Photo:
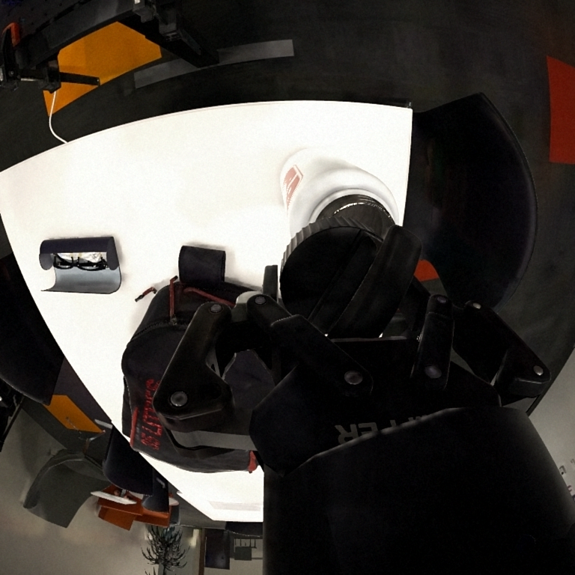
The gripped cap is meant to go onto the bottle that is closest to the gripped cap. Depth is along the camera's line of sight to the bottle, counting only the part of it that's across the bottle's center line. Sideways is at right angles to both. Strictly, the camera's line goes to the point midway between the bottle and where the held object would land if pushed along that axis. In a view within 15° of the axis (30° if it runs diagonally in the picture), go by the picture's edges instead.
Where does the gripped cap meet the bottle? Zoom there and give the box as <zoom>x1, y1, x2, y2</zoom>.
<zoom>220, 130, 460, 370</zoom>
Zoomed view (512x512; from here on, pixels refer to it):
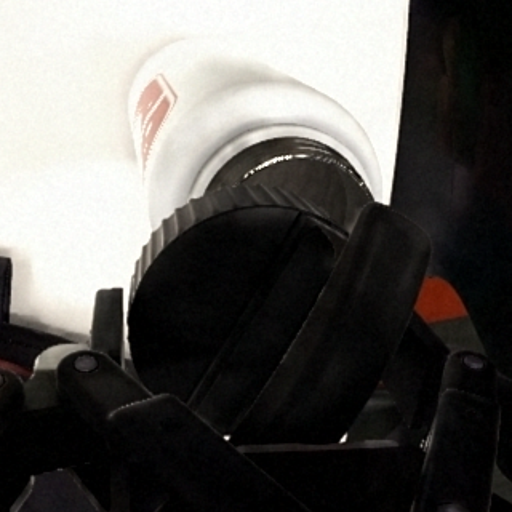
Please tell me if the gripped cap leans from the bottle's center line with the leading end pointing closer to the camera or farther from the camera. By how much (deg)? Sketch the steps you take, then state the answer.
If it were straight, the gripped cap would be seen about 31° from end-on
It's seen about 27° from end-on
Its tail end leans 31 - 27 = 4° closer to the camera, so its leading end points farther from the camera
So: Farther, 4°
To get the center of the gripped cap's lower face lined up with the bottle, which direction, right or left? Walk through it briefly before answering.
Leading end at (245, 296), bottle at (297, 240)
Gap along the axis ≈ 18.7 mm
Pushed straight on, it lands at (234, 268)
Its miss has a component of 69.0 px left
Scale that way ≈ 3.11 px/mm
Offset = 69.0 / 3.11 = 22.2 mm
So: Right
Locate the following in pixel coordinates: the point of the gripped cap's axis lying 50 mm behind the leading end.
(282, 391)
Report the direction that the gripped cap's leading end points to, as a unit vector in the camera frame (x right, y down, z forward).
[-0.02, -0.48, 0.88]
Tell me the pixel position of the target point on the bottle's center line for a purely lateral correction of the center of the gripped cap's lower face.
(314, 265)
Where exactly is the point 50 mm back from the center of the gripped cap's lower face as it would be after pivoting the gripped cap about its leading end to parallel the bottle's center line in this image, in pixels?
(288, 403)
